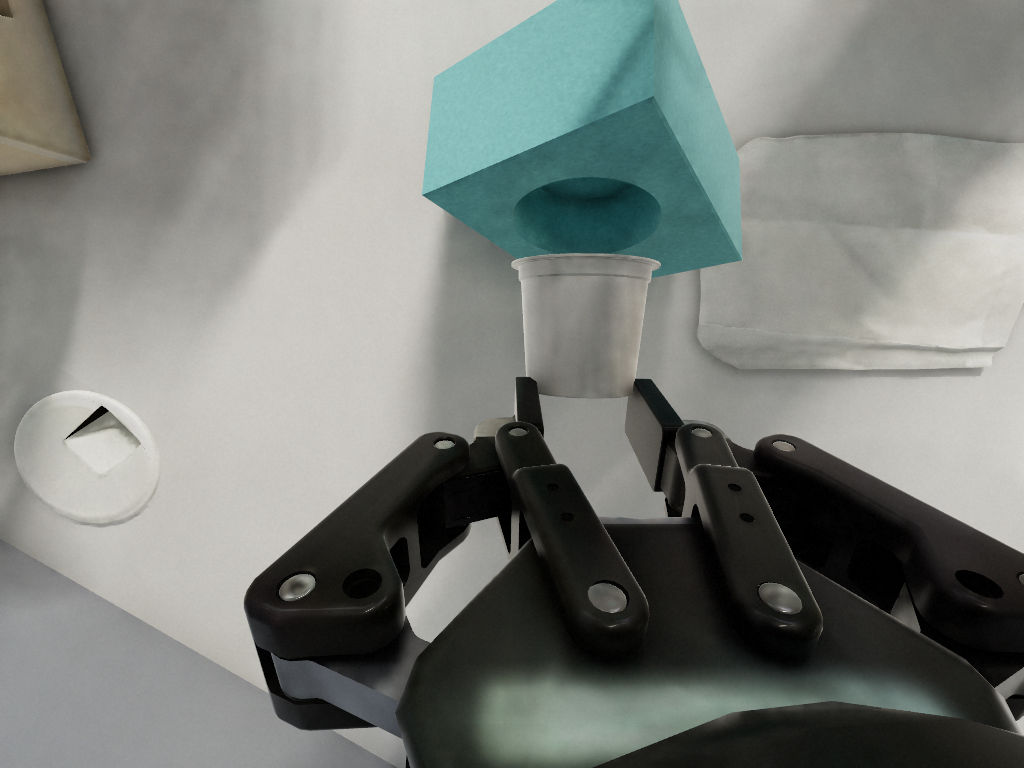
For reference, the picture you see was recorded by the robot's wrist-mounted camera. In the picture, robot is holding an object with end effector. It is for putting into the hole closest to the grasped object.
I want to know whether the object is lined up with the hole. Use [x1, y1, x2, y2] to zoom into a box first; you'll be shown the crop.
[360, 120, 760, 520]
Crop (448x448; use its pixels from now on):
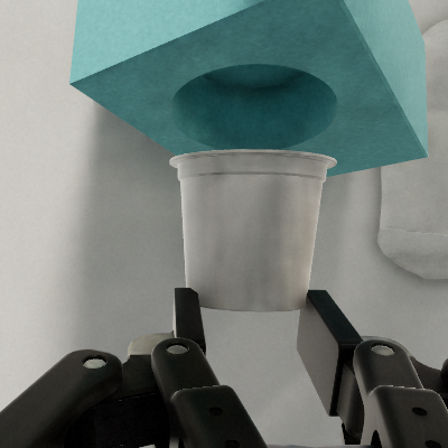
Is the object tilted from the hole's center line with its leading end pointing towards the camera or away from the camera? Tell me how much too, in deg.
17 deg towards
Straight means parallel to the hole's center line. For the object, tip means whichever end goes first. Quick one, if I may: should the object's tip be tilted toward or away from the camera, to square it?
Away
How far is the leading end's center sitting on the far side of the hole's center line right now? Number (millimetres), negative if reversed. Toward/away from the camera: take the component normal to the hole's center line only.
-6.8
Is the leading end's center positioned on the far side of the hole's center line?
no
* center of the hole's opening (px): [251, 114]
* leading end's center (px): [251, 162]
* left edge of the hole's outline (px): [170, 115]
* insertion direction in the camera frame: [0.06, -0.98, 0.18]
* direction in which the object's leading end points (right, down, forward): [0.02, -0.99, -0.11]
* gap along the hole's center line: 19.9 mm
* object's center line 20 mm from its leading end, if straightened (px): [249, 224]
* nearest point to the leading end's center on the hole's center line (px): [249, 171]
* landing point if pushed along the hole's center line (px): [253, 103]
